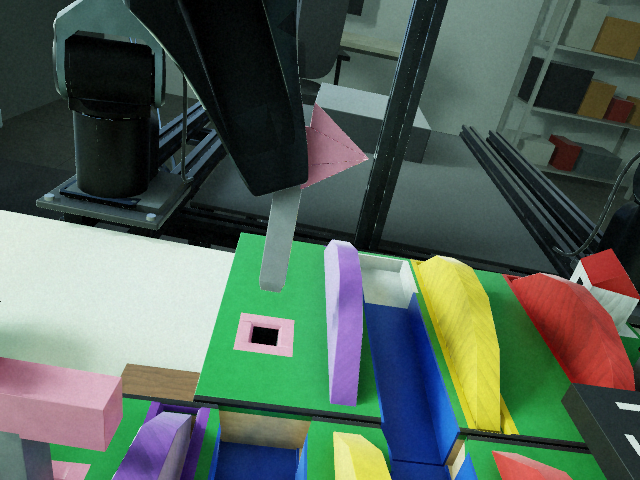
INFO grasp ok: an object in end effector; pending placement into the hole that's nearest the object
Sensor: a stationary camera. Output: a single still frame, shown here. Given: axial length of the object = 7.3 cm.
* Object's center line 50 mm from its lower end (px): (292, 163)
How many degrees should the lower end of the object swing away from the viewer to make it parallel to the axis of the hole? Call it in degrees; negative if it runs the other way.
14.2
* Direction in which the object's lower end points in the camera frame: [-0.19, 0.95, 0.24]
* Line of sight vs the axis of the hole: 49.9°
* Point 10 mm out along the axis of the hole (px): (268, 315)
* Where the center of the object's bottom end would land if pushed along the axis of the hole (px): (262, 337)
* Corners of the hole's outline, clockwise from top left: (252, 322), (280, 326), (279, 345), (249, 341)
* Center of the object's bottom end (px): (270, 288)
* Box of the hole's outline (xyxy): [249, 322, 280, 345]
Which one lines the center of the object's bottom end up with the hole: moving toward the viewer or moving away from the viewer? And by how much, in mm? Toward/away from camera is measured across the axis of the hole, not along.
Away, 2.9 mm
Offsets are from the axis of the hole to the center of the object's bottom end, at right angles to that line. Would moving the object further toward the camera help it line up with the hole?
No
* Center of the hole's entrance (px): (265, 333)
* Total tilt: 14.2°
